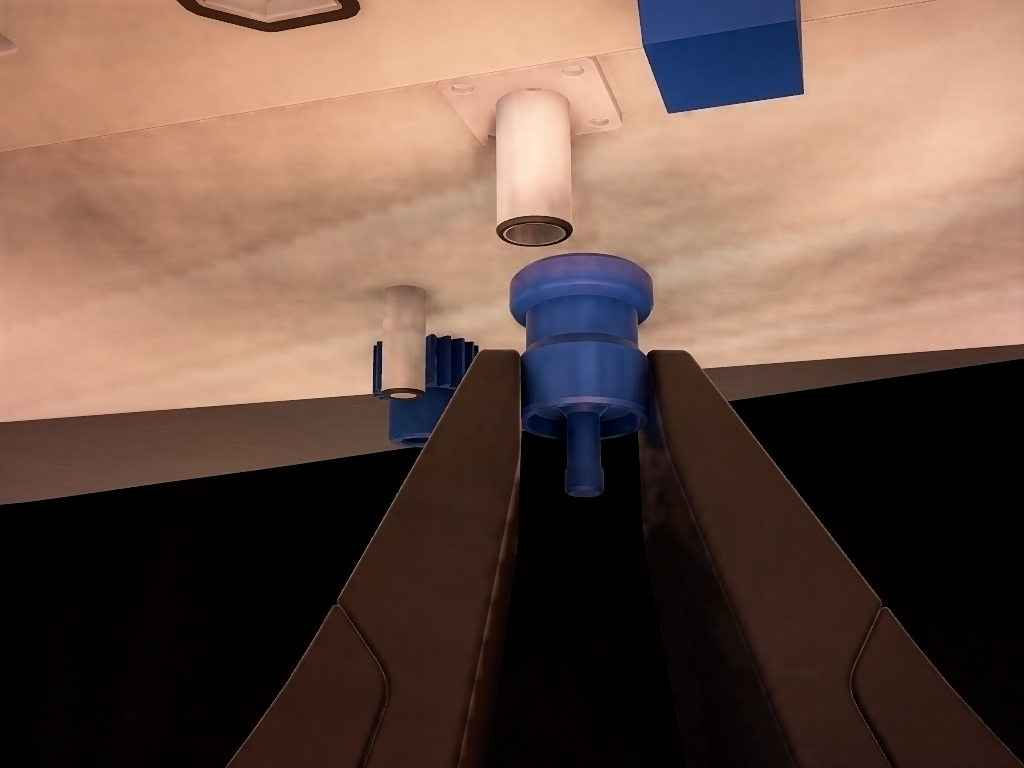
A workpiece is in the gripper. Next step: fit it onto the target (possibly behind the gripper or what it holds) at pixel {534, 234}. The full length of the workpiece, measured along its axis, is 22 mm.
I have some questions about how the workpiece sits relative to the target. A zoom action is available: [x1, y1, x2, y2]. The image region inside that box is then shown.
[350, 90, 850, 590]
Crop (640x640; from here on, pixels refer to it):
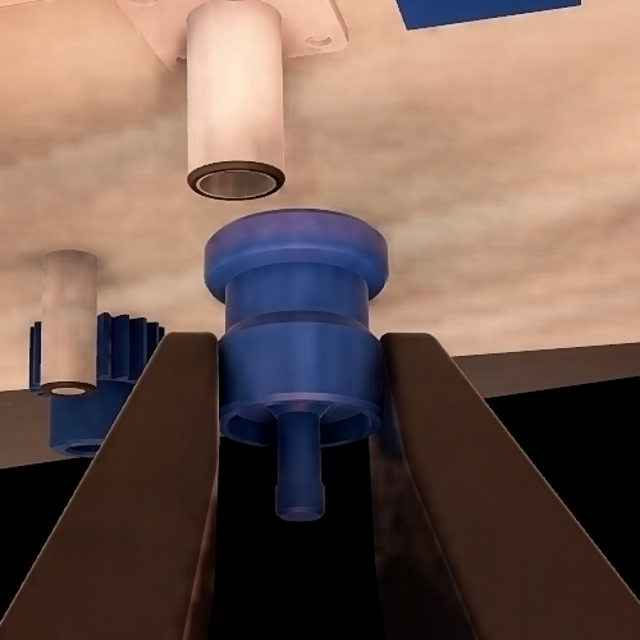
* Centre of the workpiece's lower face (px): [295, 246]
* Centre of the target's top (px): [236, 185]
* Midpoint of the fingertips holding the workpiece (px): [306, 356]
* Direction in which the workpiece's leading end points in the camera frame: [0.00, -0.94, 0.33]
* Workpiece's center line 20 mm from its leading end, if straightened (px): [301, 498]
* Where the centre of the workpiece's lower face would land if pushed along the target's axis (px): [293, 149]

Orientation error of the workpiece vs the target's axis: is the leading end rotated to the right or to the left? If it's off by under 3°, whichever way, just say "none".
none

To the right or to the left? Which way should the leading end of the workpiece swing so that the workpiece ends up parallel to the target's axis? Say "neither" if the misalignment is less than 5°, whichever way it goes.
neither

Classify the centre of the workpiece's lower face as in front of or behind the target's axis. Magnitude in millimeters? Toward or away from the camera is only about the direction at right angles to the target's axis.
In front, 8 mm

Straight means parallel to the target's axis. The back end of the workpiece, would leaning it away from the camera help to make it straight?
Yes

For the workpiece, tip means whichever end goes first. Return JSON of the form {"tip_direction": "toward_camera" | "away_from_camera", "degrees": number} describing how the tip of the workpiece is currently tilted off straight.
{"tip_direction": "away_from_camera", "degrees": 6}

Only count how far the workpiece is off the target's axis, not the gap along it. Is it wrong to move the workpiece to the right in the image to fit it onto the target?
Yes
